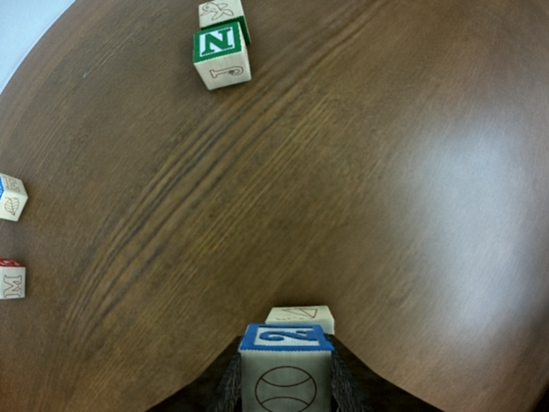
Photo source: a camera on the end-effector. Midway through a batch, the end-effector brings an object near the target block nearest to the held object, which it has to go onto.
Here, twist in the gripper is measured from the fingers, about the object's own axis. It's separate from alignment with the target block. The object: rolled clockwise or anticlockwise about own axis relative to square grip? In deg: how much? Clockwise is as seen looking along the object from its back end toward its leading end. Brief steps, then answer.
Across its leading end, its midline runs from (248, 355) to (319, 356)
Square in the fingers, that would run from (248, 356) to (319, 355)
So it's rolled about 2° clockwise
=> 2 degrees clockwise

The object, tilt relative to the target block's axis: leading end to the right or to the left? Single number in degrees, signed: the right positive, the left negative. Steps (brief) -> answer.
Leading end at (284, 356)
30 mm back along its center line: (285, 391)
If it were straight, that would be at (277, 391)
The difference has a component of 8.0 px to the right
At about 3.2 px/mm, that's 8.0 / 3.2 = 2.5 mm
Its back end leans asin(2.5 / 30) = 5° that way, so its leading end points to the left
=> -5

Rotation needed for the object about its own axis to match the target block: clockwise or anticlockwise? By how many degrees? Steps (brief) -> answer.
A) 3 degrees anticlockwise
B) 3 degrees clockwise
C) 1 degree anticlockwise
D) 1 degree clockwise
Across its leading end, its midline runs from (248, 355) to (319, 356)
Matched to the target block, that would run from (248, 357) to (319, 354)
So it's rolled about 3° clockwise
=> A

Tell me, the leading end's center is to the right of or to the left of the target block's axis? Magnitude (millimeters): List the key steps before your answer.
Leading end at (284, 356), target block at (300, 353)
Gap along the axis ≈ 2.8 mm
Pushed straight on, it lands at (284, 354)
Its miss has a component of 15.5 px to the left
Scale that way ≈ 2.34 px/mm
Offset = 15.5 / 2.34 = 6.6 mm
=> 6.6 mm left

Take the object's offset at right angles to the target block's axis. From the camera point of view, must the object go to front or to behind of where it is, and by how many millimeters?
To front, 0.9 mm

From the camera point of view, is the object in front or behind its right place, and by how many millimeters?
Behind, 0.9 mm
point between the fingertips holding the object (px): (284, 347)
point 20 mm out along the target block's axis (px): (299, 373)
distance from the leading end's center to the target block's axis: 6.7 mm
